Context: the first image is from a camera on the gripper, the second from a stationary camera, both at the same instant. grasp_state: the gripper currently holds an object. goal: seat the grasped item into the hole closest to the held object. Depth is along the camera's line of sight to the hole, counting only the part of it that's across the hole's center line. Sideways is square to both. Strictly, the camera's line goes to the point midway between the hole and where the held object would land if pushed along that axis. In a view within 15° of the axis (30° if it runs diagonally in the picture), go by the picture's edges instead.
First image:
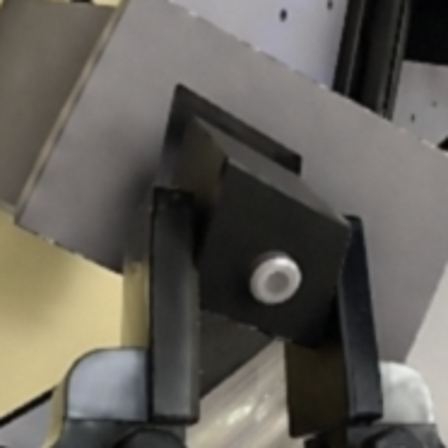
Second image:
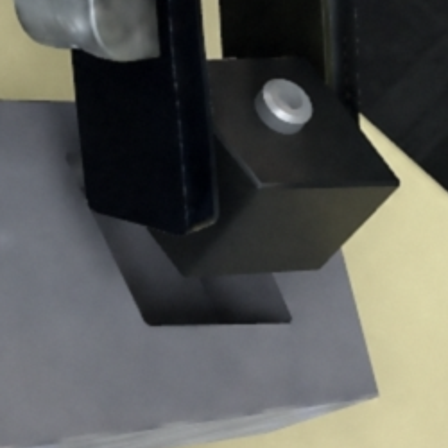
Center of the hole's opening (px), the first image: (230, 193)
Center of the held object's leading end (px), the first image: (232, 205)
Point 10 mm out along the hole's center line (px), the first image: (246, 198)
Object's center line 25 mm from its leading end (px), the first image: (276, 264)
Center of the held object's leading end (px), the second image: (207, 215)
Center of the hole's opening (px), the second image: (182, 240)
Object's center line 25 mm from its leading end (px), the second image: (284, 121)
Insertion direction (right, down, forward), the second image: [-0.59, 0.34, 0.74]
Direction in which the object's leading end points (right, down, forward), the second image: [-0.42, 0.56, 0.71]
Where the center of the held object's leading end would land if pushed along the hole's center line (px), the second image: (182, 228)
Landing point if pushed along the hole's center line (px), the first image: (223, 202)
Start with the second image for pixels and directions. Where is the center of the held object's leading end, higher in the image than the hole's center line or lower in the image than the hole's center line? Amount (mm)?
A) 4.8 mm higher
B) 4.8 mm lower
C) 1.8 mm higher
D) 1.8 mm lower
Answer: C
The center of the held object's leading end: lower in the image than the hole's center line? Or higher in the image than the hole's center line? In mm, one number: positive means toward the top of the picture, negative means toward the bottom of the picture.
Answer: 1.8
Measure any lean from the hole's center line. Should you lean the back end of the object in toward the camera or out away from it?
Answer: away
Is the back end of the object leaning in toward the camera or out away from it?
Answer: toward
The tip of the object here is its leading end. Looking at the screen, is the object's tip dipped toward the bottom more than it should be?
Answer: Yes
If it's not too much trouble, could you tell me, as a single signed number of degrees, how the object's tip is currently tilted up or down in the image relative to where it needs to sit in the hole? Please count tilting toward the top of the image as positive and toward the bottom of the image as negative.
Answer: -16°
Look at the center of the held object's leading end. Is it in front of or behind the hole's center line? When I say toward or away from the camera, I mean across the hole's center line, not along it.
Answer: Behind
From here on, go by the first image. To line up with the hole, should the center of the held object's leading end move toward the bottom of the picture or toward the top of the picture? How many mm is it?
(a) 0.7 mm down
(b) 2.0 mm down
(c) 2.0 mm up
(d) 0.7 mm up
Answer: c
